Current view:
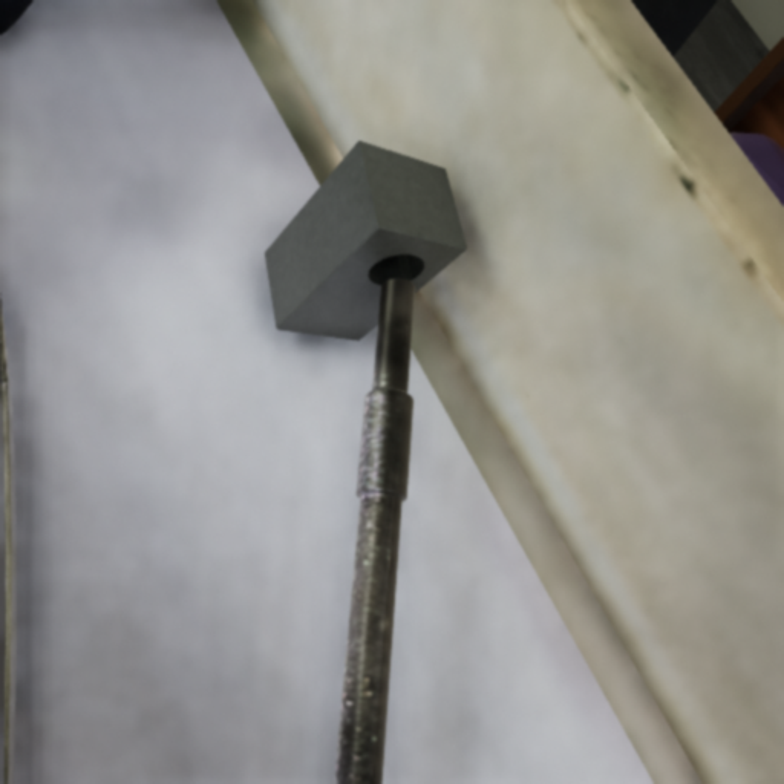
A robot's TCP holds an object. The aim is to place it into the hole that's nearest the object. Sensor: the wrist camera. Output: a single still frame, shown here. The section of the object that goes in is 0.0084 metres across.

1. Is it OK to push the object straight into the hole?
Not yet. Tilt the object's back end 15° to the right and 3° further from the camera, pivoting on its leading end. Move the object 2.8 mm nearer to the camera. Then guide it straight in.
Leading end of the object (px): [398, 286]
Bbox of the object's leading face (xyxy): [381, 277, 415, 295]
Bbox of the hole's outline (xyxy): [368, 254, 424, 285]
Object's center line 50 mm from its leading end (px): [382, 481]
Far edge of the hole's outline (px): [399, 284]
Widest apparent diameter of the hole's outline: 57 px
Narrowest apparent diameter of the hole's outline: 29 px
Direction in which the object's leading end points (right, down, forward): [0.07, -0.92, 0.39]
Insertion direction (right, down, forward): [-0.19, -0.91, 0.37]
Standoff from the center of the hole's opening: 3.0 mm
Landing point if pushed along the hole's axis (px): [396, 276]
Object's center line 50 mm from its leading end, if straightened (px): [442, 479]
